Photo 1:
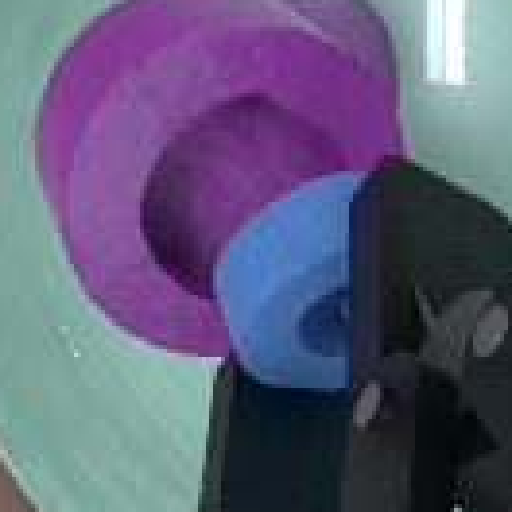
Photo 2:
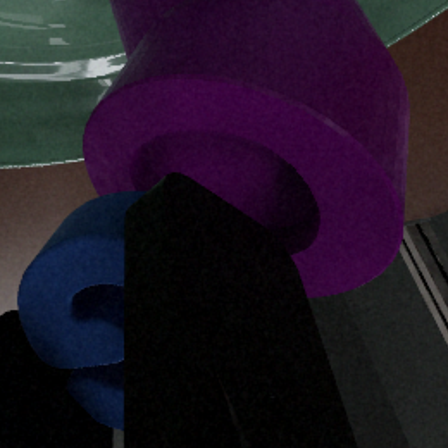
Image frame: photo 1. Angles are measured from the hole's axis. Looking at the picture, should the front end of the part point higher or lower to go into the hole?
lower
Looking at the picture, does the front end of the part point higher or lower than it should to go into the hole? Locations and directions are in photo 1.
higher
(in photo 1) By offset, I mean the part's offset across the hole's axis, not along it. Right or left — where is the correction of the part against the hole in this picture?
Left
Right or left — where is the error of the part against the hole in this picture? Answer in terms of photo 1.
Right
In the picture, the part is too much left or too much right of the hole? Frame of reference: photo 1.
Too much right
